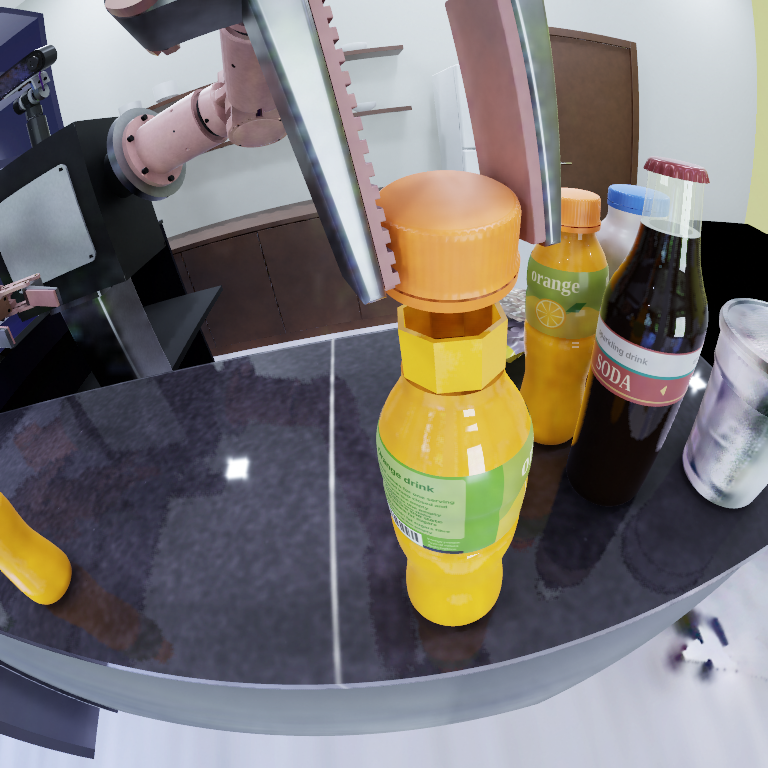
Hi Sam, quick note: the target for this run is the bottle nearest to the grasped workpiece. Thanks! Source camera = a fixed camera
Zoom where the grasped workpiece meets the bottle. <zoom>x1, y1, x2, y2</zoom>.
<zoom>300, 160, 560, 420</zoom>
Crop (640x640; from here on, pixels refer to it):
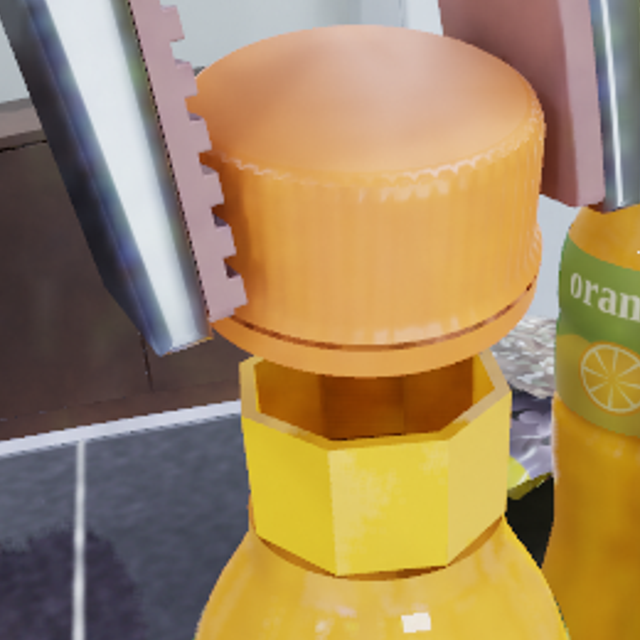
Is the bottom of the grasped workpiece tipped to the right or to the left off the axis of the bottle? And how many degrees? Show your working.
Bottom at [362, 258]
10 mm back along its center line: [360, 165]
If it were straight, that would be at [354, 154]
The difference has a component of 5.0 px to the right
At about 11.64 px/mm, that's 5.0 / 11.64 = 0.4 mm
Its upper end leans asin(0.4 / 10) = 2° that way, so its bottom points to the left
=> left, 2°
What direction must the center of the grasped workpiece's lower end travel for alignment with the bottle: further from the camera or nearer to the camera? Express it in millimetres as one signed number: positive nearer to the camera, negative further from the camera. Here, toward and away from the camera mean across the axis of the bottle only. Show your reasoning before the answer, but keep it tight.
Bottom at [362, 258], bottle at [370, 375]
Gap along the axis ≈ 11.3 mm
Pushed straight on, it lands at [368, 366]
Its miss has a component of 9.3 px further from the camera
Scale that way ≈ 4.93 px/mm
Offset = 9.3 / 4.93 = 1.9 mm
=> 1.9
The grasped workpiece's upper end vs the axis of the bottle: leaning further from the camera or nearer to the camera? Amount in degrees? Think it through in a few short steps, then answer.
If it were straight, the grasped workpiece would be seen about 68° from end-on
It's seen about 54° from end-on
Its upper end leans 68 - 54 = 14° nearer to the camera, so its bottom points further from the camera
=> nearer, 14°
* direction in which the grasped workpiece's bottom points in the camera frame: [0.12, 0.60, 0.79]
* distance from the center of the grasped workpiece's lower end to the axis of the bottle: 1.9 mm
